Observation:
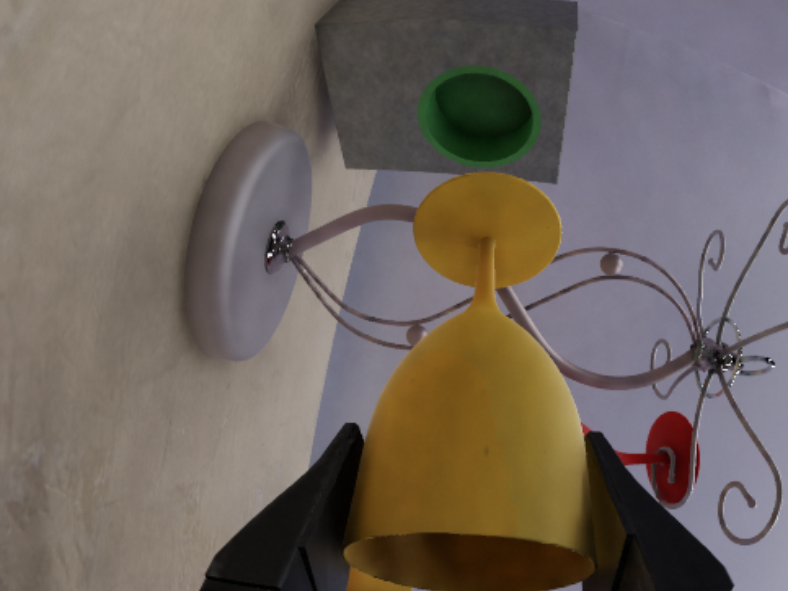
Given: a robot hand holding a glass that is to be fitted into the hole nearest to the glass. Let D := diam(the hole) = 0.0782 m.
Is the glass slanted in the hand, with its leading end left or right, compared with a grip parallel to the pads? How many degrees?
right, 2°
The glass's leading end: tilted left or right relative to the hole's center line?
left
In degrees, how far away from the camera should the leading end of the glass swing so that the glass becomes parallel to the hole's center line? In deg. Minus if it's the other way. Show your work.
If it were straight, the glass would be seen about 46° from end-on
It's seen about 39° from end-on
Its back end leans 46 - 39 = 7° closer to the camera, so its leading end points farther from the camera
=> -7
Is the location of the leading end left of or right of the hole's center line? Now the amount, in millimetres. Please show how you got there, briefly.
Leading end at (487,232), hole at (478,119)
Gap along the axis ≈ 132.9 mm
Pushed straight in, it lands at (513,101)
Its miss has a component of 29.2 px right
Scale that way ≈ 1.42 px/mm
Offset = 29.2 / 1.42 = 20.6 mm
=> right, 20.6 mm
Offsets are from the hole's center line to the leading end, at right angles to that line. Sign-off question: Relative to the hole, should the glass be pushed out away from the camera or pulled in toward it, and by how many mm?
Out away from the camera, 21.7 mm
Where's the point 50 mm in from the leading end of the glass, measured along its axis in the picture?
(483,303)
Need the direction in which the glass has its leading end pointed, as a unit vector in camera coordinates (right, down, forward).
[0.04, -0.81, 0.59]
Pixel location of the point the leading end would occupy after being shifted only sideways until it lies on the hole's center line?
(443,251)
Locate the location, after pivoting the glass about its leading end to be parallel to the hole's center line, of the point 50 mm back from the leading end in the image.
(473,310)
